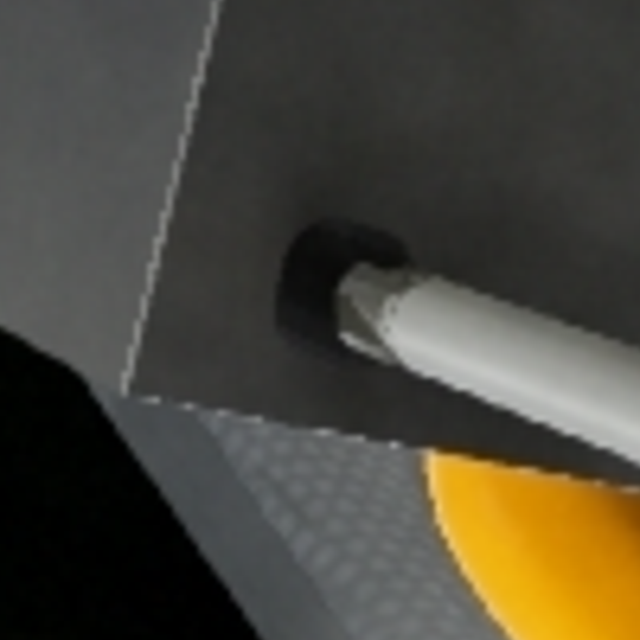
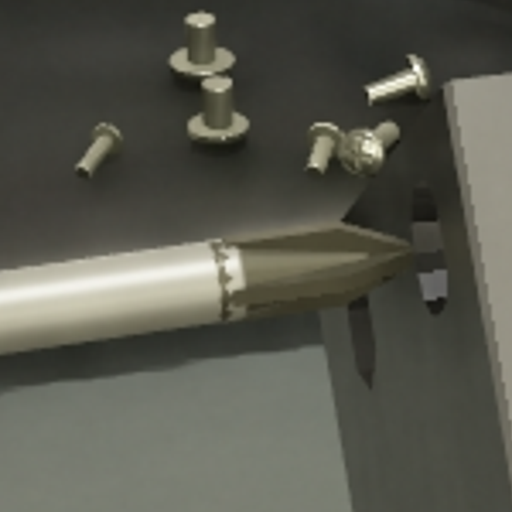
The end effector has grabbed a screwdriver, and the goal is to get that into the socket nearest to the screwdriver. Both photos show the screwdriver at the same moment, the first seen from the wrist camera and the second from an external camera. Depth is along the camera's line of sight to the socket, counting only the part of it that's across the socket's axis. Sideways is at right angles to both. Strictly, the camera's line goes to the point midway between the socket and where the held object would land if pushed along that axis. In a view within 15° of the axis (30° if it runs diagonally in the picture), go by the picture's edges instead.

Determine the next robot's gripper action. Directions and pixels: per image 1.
It's lined up and straight, so slide it straight in.

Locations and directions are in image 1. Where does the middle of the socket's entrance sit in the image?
(344, 294)

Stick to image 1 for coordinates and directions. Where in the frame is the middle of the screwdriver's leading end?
(349, 293)

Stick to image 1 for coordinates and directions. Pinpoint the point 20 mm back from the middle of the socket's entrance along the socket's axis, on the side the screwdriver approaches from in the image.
(457, 343)

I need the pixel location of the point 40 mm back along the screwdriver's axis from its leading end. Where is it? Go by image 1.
(608, 393)

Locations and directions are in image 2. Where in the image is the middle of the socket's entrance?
(429, 249)

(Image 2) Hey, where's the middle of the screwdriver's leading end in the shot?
(411, 253)

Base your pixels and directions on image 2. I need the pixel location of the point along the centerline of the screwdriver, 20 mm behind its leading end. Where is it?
(124, 294)

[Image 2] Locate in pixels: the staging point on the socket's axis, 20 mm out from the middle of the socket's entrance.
(143, 285)

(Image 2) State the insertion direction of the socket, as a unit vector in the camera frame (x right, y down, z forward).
[0.96, -0.12, 0.25]

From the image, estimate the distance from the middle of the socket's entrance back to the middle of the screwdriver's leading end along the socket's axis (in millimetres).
1 mm

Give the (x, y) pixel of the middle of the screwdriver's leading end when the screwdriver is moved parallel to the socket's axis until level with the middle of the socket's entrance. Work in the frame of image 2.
(429, 251)

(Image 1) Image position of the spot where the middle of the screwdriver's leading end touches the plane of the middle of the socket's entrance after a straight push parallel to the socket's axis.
(342, 290)
